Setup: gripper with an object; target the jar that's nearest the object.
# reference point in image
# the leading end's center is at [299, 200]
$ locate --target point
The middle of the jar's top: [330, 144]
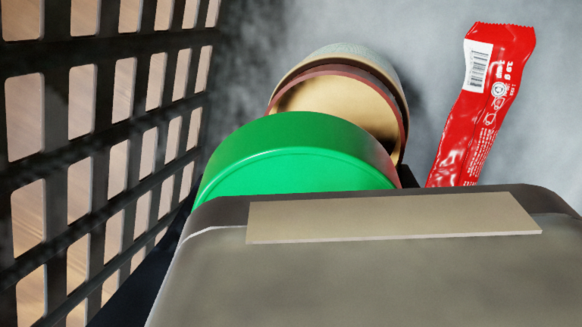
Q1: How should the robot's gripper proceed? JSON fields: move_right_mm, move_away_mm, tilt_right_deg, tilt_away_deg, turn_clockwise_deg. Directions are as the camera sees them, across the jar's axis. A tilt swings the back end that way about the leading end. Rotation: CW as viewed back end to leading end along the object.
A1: {"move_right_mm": 3.7, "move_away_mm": -9.8, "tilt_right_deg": -12, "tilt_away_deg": -7, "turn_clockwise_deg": 0}
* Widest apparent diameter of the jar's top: 147 px
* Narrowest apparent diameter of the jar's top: 136 px
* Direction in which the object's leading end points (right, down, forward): [0.02, -0.53, 0.85]
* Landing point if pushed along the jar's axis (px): [314, 162]
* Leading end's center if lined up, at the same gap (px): [319, 179]
